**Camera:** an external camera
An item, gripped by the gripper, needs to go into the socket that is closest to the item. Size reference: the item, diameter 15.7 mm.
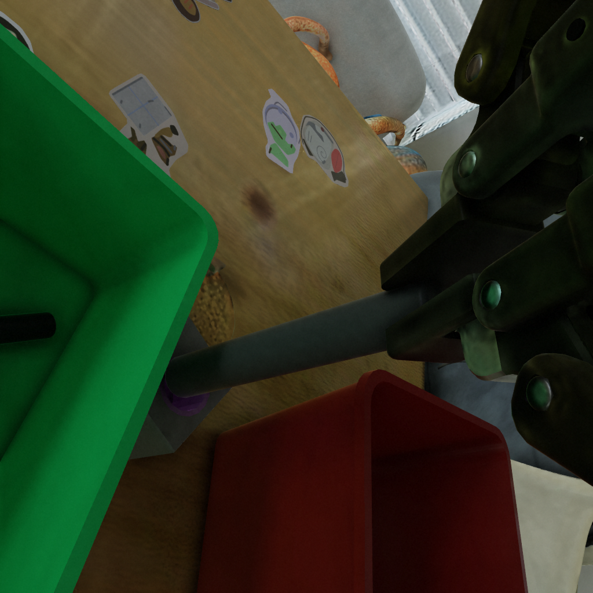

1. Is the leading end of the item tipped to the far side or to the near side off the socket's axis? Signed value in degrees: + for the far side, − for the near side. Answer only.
-1
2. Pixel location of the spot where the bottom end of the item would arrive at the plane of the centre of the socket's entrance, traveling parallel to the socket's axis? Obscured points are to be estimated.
(176, 378)
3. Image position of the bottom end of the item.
(180, 377)
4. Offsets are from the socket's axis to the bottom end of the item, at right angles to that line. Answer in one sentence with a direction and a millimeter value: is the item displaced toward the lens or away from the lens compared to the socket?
It is displaced 4 mm toward the lens.
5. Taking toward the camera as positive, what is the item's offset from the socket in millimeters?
4 mm
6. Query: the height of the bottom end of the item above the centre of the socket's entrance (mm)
3
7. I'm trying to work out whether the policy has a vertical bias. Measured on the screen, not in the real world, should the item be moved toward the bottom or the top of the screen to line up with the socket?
Bottom
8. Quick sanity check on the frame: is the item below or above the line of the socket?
Above
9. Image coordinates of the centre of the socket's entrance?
(185, 385)
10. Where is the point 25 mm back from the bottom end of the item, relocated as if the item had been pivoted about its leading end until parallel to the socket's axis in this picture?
(223, 364)
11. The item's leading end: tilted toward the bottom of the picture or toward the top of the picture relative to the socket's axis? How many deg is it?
1 deg up
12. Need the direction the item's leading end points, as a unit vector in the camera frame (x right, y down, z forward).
[-0.76, 0.27, 0.59]
